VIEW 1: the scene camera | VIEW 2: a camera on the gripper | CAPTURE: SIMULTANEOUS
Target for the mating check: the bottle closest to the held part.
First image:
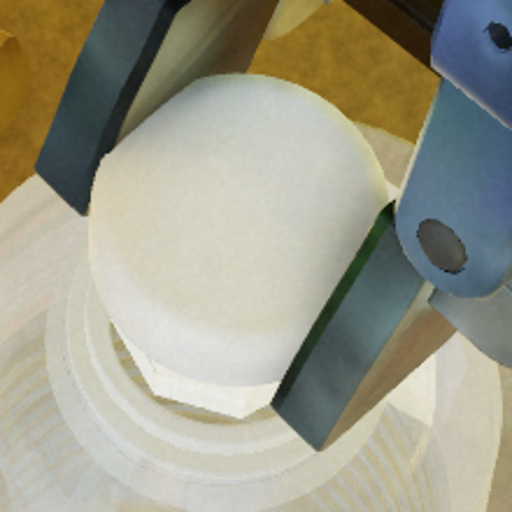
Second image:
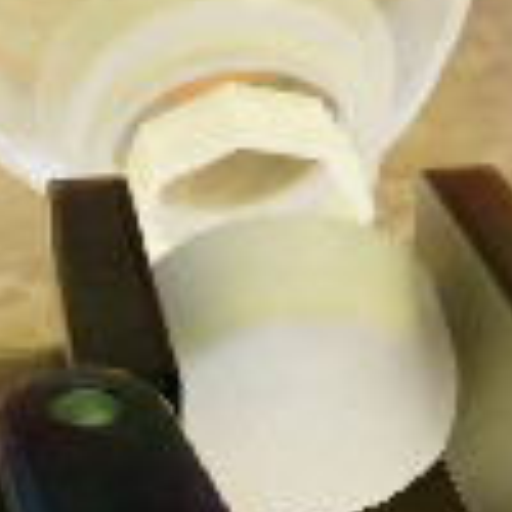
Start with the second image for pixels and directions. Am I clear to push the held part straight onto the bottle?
Yes. It's lined up and straight, so push it straight on.
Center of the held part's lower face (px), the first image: x=237, y=244
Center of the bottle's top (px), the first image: x=230, y=285
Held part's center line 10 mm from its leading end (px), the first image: x=240, y=210
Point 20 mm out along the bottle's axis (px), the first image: x=240, y=222
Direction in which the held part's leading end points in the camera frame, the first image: [0.01, 0.33, 0.94]
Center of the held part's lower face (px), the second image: x=274, y=330
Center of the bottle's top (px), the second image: x=249, y=229
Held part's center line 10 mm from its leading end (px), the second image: x=293, y=419
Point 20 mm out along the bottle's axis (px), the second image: x=289, y=392
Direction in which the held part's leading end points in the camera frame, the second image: [-0.02, -0.60, 0.80]
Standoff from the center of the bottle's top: 1.30 cm
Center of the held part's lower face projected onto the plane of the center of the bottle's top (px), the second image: x=249, y=228
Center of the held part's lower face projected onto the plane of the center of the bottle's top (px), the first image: x=230, y=284

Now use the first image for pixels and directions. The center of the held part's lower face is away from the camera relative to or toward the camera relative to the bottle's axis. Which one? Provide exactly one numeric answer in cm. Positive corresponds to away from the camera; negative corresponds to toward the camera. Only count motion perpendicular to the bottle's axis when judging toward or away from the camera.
0.01
